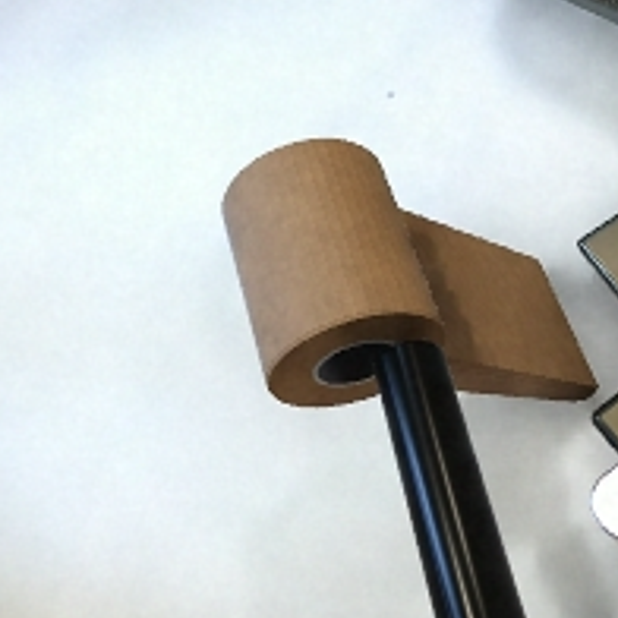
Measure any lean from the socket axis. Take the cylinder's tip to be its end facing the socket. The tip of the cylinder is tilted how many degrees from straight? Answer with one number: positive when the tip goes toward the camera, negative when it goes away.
-5°

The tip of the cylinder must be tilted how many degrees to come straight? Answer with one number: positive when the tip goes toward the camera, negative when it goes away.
+5°

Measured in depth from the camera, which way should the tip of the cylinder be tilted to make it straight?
Toward the camera

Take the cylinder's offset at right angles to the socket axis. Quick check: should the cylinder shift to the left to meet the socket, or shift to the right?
It should shift to the left.

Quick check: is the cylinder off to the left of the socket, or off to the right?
It's off to the right.

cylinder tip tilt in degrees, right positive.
4

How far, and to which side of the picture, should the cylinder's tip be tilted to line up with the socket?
4° to the left

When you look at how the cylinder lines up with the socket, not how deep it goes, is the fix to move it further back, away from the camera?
Yes

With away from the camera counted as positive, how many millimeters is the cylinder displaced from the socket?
-3.4 mm
